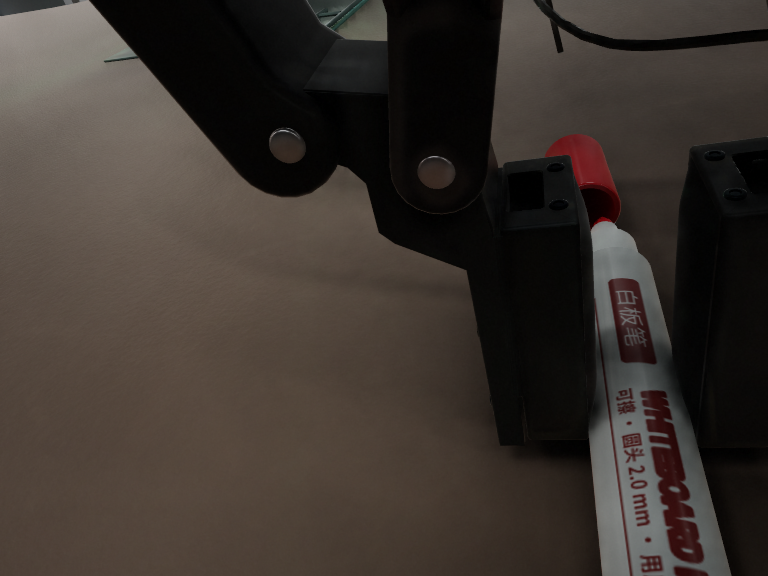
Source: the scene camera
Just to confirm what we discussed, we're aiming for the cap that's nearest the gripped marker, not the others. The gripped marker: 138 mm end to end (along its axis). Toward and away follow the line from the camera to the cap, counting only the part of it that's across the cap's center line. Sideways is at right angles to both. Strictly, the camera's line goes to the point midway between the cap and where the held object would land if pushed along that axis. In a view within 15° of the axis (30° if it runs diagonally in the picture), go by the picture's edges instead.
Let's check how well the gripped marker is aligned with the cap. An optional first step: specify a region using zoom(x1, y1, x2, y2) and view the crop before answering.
zoom(510, 160, 660, 310)
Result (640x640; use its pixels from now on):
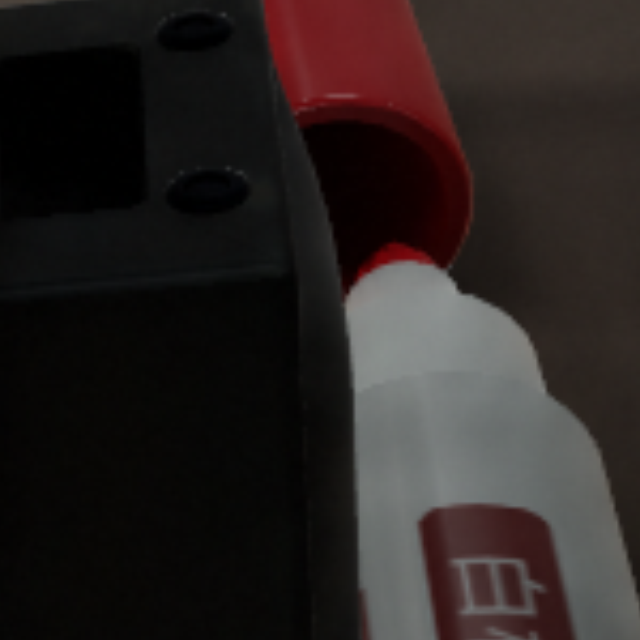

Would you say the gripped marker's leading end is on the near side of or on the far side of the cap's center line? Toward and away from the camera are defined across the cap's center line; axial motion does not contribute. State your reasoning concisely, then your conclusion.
Leading end at (392, 253), cap at (328, 221)
Gap along the axis ≈ 1.7 mm
Pushed straight in, it lands at (387, 239)
Its miss has a component of 33.2 px to the far side
Scale that way ≈ 13.91 px/mm
Offset = 33.2 / 13.91 = 2.4 mm
So: Far side

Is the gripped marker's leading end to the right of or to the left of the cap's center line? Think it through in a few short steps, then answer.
Leading end at (392, 253), cap at (328, 221)
Gap along the axis ≈ 1.7 mm
Pushed straight in, it lands at (387, 239)
Its miss has a component of 52.1 px right
Scale that way ≈ 17.65 px/mm
Offset = 52.1 / 17.65 = 3.0 mm
So: Right

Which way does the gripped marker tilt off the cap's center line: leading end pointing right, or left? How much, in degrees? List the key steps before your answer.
Leading end at (392, 253)
30 mm back along its center line: (447, 565)
If it were straight, that would be at (486, 568)
The difference has a component of 37.1 px left
At about 20.86 px/mm, that's 37.1 / 20.86 = 1.8 mm
Its back end leans asin(1.8 / 30) = 3° that way, so its leading end points right
So: 3° right

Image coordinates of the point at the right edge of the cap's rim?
(447, 186)

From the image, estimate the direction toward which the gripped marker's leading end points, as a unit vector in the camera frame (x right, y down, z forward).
[0.18, -0.61, 0.77]

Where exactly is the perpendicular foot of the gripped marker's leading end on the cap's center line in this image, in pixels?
(332, 236)

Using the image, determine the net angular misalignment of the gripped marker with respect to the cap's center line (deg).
4
